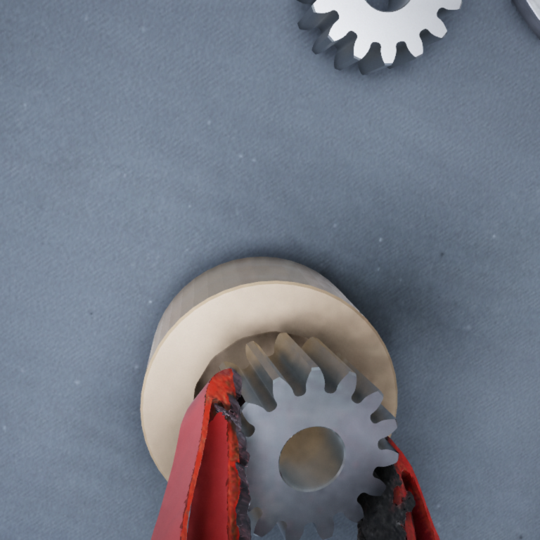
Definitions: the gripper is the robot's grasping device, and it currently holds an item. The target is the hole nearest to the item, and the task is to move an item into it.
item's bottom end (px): (280, 411)
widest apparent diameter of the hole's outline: 158 px
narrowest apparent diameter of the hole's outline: 147 px
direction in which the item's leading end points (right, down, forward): [-0.26, -0.21, 0.94]
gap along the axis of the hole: 10.0 mm
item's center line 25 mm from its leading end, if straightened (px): (294, 458)
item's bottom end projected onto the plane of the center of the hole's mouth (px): (276, 396)
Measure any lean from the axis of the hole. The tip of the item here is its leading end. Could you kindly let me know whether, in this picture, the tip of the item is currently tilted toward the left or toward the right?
The tip is tilted toward the left.
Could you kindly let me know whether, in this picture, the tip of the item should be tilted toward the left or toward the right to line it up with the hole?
The tip should be tilted toward the right.
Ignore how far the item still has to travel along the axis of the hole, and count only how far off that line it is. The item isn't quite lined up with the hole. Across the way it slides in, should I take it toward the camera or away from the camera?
away
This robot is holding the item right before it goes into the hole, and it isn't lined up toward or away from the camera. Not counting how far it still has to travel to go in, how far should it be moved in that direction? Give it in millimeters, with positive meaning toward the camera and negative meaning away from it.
-3.0 mm
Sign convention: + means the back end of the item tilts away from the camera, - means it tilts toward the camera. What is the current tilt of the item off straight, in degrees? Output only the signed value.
+3.4
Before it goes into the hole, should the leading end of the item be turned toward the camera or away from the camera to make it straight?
away
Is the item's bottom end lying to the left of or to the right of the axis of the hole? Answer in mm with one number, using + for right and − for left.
2.0
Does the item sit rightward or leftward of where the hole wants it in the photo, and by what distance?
Rightward, 2.0 mm
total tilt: 9.0°
